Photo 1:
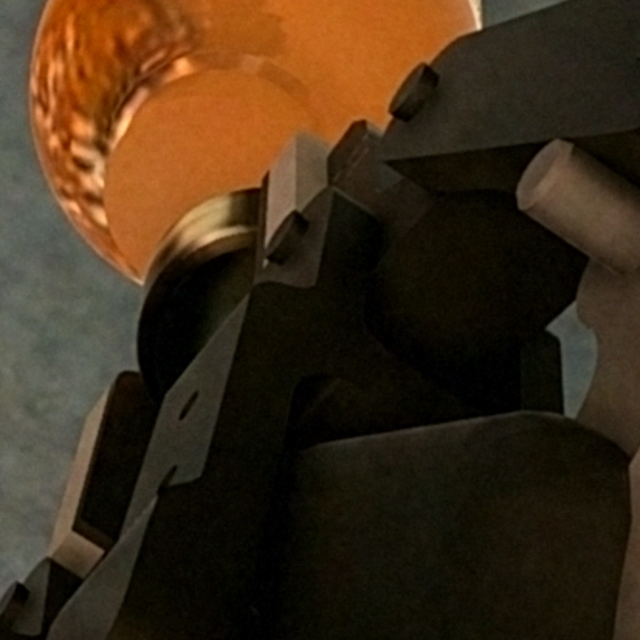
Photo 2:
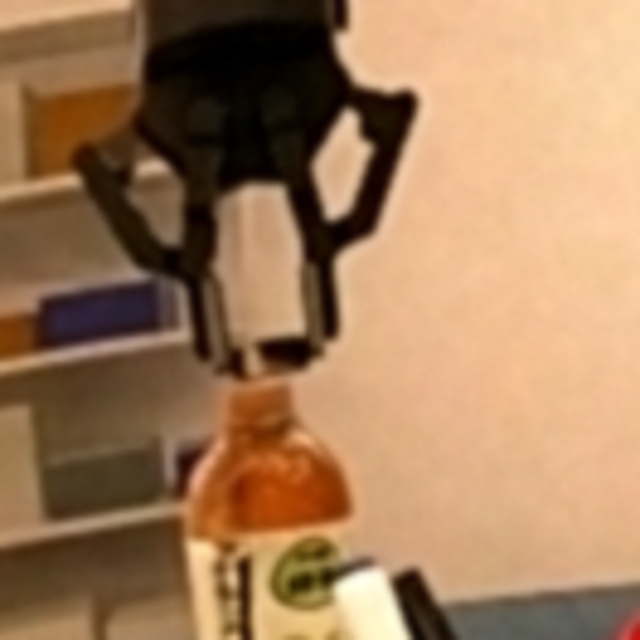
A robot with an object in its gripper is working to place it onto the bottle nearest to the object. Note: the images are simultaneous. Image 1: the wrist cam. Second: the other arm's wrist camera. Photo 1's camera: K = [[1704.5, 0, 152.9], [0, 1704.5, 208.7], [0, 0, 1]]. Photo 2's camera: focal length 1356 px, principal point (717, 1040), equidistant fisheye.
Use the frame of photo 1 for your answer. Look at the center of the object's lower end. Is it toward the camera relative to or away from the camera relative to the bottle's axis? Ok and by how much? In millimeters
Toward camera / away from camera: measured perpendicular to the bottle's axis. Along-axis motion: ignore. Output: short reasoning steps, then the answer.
Photo 1: leading end at (268, 303), bottle at (209, 203)
Photo 2: leading end at (273, 376), bottle at (258, 386)
Let g be the gap along the axis, d the offset away from photo 1's camera, and s the offset to the right in photo 1
s ≈ 10.2 mm
In photo 1 it looks 8.6 mm out along the axis: 0.36 g + 0.93 d - 0.07 s = 8.6
In photo 2 it looks 3.0 mm out along the axis: 1.0 g + 0.01 d + 0.05 s = 3.0
Solving: g = 2.4 mm, d = 9.1 mm
Answer: 9.1 mm away
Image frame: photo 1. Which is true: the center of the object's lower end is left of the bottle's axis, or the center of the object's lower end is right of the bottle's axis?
Right
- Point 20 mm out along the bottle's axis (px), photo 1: (184, 265)
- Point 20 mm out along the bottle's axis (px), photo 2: (254, 334)
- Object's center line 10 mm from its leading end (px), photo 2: (269, 351)
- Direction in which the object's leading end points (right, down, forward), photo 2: [0.10, 0.89, 0.45]
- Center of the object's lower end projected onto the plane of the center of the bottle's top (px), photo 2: (273, 382)
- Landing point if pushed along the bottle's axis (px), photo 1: (270, 295)
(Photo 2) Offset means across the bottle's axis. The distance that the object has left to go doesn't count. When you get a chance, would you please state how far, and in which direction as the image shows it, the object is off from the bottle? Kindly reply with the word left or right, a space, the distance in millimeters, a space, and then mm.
right 6.0 mm
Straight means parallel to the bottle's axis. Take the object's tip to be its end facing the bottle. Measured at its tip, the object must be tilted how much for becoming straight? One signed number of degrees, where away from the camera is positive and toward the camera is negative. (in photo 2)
+6°
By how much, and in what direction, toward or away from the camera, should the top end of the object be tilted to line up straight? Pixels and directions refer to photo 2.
6° toward the camera
